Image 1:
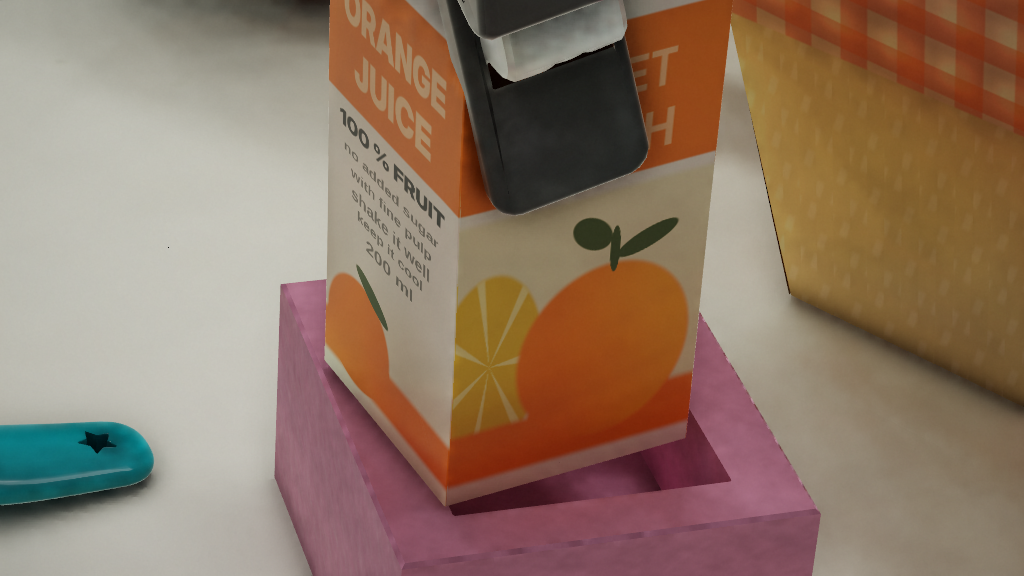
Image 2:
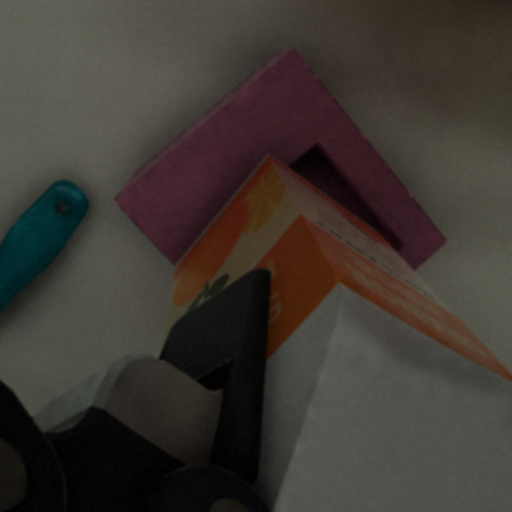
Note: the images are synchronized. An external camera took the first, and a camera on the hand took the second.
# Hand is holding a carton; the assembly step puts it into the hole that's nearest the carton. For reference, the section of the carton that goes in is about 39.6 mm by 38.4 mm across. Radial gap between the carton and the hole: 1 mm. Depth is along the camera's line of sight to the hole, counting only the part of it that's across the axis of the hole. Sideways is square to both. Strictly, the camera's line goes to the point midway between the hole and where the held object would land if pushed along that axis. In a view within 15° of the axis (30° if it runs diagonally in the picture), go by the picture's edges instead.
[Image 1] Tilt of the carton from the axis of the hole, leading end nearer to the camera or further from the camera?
further
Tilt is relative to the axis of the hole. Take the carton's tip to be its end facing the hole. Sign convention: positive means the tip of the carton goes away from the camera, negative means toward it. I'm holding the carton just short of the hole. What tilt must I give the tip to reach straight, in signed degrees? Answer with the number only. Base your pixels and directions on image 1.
-2
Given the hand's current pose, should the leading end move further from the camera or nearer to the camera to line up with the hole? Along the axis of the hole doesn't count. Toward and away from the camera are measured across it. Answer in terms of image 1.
nearer
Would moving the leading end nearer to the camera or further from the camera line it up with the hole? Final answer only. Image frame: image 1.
nearer
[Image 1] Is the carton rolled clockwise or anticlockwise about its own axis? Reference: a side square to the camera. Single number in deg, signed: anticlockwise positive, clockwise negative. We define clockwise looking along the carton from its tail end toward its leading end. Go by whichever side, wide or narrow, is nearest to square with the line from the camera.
31
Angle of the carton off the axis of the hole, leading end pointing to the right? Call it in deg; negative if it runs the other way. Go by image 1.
0
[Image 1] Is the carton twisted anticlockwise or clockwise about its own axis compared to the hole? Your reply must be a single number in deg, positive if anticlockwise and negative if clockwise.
12
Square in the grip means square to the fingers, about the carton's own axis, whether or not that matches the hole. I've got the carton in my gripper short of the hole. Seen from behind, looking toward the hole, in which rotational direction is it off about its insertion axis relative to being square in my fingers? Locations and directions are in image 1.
Counter-clockwise
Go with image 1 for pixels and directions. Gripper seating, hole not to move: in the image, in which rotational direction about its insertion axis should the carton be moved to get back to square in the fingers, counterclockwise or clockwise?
Clockwise
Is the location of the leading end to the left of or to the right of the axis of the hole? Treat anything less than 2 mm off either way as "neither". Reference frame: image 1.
left
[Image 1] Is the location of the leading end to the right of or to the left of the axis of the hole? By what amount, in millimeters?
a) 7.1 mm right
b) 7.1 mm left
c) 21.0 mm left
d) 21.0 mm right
b
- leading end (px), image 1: (503, 398)
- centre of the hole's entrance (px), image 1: (550, 416)
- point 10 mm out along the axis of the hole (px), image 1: (555, 359)
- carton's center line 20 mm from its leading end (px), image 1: (511, 285)
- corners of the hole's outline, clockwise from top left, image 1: (377, 354), (641, 324), (731, 481), (450, 517)
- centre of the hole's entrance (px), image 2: (304, 245)
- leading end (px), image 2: (278, 249)
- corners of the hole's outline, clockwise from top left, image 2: (195, 240), (317, 139), (405, 245), (292, 337)
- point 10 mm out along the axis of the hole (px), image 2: (311, 258)
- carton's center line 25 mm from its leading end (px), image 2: (293, 292)
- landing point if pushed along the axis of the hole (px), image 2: (277, 248)
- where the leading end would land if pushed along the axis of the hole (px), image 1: (502, 404)
